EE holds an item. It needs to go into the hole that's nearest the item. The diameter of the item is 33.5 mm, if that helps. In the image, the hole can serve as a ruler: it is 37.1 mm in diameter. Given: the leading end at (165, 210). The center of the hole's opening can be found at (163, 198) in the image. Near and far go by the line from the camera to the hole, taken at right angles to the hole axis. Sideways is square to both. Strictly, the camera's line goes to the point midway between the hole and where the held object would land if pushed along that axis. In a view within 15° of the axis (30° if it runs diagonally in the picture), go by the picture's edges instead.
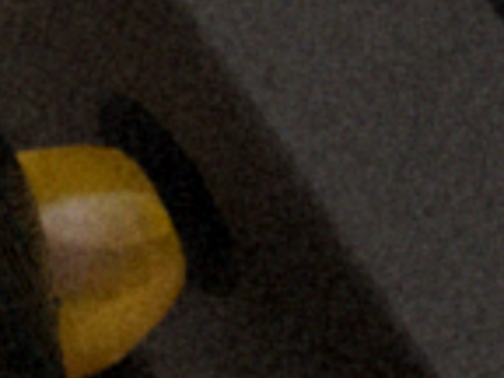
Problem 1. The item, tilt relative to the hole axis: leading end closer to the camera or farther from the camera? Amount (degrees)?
Closer, 17.9°

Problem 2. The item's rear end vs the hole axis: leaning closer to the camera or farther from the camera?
Farther

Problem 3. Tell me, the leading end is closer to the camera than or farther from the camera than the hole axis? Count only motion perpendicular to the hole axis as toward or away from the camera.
Closer

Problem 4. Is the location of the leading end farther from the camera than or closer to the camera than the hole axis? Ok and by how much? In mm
Closer, 10.0 mm

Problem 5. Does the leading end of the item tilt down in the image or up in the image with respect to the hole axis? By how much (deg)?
Down, 6.0°

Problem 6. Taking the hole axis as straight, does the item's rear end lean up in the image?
Yes

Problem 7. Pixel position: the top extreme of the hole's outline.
(101, 98)

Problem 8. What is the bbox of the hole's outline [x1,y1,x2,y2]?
[97, 92, 237, 298]

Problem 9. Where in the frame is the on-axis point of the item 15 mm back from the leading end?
(71, 255)

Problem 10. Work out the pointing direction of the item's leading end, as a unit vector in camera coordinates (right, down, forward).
[0.90, -0.43, 0.01]

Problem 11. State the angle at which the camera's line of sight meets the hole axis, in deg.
71.5°

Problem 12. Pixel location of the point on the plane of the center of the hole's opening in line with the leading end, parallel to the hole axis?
(188, 197)

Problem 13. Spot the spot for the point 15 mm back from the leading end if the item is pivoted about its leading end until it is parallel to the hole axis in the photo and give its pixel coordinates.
(77, 264)
